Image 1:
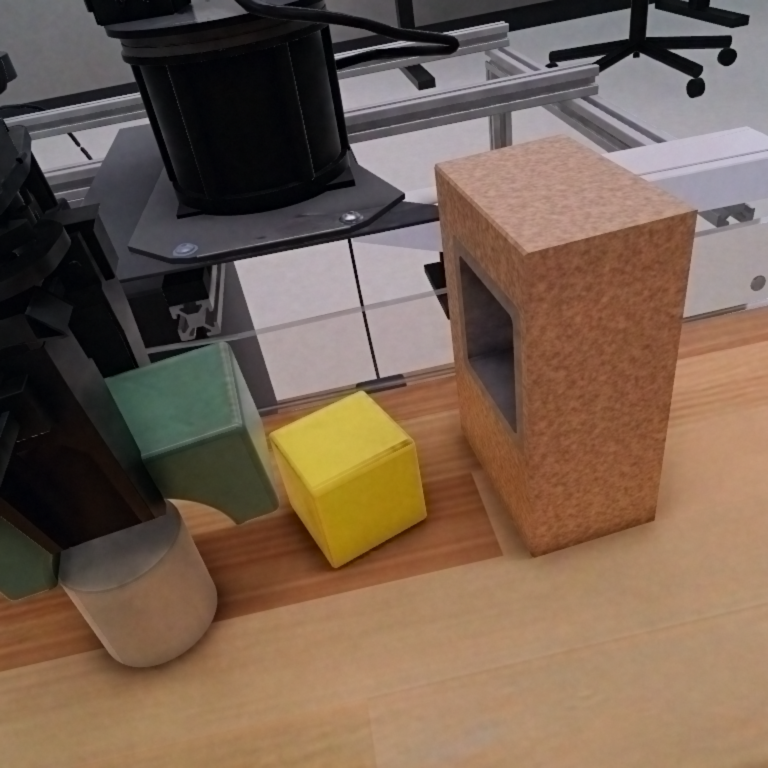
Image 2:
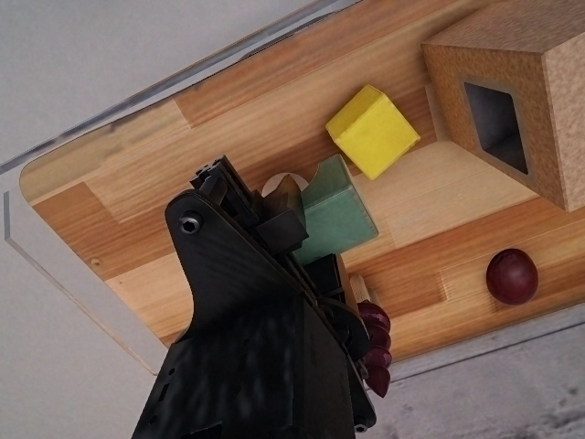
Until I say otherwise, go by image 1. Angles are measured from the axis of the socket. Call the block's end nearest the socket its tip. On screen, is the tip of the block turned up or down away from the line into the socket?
up
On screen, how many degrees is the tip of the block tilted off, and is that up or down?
2.7°, up
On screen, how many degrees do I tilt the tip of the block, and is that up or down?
2.7°, down
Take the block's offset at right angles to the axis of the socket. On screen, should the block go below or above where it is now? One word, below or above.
above
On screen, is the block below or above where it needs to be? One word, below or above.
below
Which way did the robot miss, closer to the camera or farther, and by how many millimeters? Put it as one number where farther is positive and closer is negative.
+0.9 mm
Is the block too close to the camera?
No.
